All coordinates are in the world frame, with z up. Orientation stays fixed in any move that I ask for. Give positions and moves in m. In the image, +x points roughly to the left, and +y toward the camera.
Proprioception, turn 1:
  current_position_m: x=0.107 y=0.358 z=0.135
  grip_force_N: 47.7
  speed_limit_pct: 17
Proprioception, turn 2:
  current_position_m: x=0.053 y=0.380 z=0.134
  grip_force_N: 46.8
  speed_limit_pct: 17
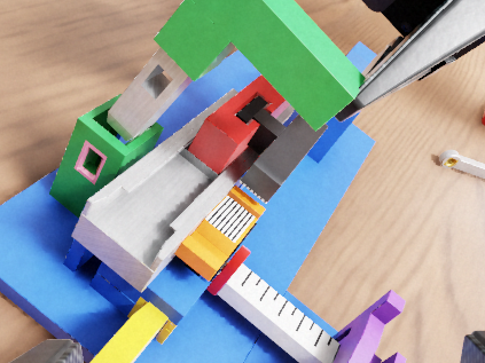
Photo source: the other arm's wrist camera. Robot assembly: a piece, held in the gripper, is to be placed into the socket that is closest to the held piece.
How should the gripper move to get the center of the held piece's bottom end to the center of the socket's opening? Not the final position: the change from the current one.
x=0.001 y=-0.003 z=-0.002

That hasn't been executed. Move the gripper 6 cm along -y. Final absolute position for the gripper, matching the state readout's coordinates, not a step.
x=0.053 y=0.320 z=0.134

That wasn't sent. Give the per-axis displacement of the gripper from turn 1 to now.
x=-0.054 y=0.022 z=-0.001
